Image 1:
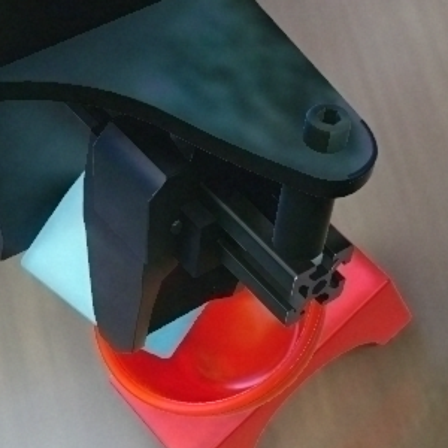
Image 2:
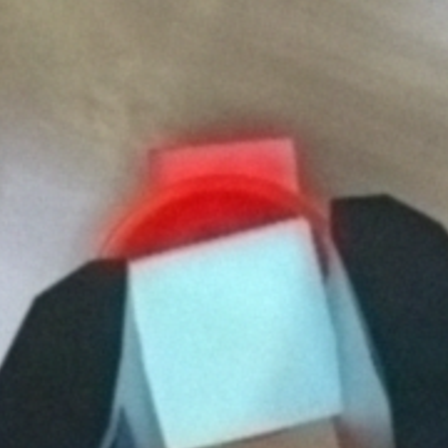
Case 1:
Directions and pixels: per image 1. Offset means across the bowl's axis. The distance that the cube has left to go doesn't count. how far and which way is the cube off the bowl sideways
4 mm left

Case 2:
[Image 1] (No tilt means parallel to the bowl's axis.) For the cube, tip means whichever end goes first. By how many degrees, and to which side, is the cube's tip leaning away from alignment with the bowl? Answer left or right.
5 degrees, right

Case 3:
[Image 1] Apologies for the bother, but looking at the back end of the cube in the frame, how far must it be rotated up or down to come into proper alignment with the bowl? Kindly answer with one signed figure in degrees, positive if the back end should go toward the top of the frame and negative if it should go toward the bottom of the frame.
+4°

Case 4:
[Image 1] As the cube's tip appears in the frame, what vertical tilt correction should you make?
Tip tilted down
